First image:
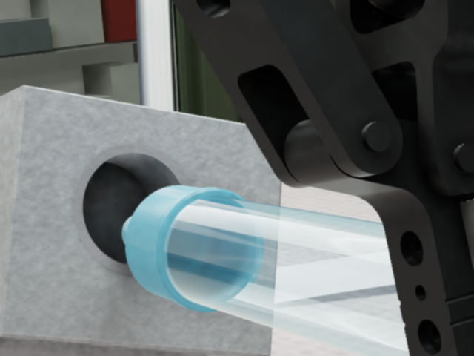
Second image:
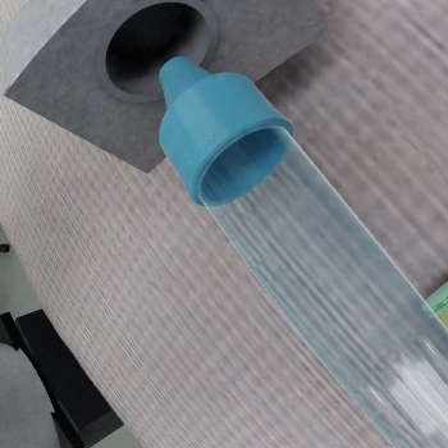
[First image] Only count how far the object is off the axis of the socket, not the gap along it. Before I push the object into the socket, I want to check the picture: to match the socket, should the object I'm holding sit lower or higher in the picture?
higher

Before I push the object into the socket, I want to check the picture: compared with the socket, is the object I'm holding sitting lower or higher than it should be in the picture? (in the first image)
lower

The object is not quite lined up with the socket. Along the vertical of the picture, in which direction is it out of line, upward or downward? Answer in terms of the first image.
Downward

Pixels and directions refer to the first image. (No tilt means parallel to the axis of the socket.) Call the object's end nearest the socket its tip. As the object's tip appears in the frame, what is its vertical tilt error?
Tip tilted up

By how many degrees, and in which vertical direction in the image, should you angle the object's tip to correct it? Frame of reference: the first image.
10.0° down

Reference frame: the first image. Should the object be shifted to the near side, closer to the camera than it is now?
No

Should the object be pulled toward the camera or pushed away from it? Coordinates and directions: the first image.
pushed
